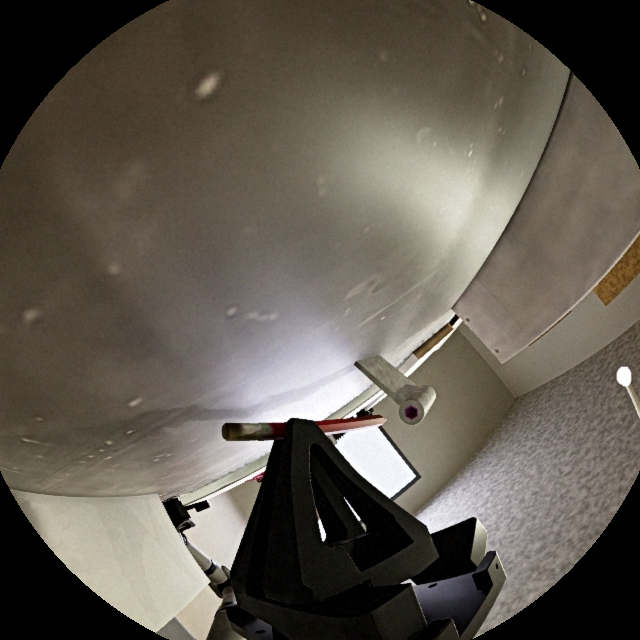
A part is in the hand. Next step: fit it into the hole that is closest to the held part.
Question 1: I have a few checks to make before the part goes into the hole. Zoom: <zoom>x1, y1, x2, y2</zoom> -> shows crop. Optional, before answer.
<zoom>330, 370, 430, 470</zoom>
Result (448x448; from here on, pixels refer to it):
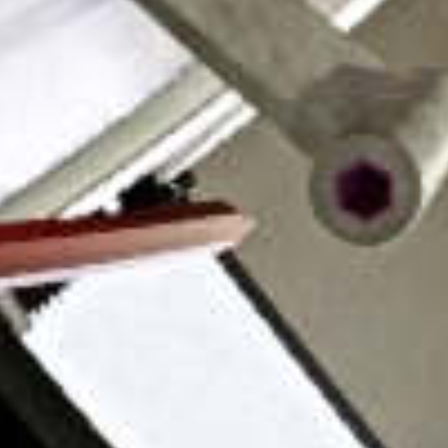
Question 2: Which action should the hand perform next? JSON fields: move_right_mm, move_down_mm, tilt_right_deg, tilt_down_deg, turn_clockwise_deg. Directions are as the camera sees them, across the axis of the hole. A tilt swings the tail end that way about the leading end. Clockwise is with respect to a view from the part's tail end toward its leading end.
{"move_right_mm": 13.3, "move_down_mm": -0.2, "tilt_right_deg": 11, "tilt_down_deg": 12, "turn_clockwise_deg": 0}
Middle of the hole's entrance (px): (364, 191)
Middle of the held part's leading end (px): (254, 219)
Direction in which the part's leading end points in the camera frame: [0.72, 0.23, 0.65]
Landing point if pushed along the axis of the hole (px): (293, 182)
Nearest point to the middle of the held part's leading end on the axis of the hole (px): (331, 230)
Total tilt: 16.8°
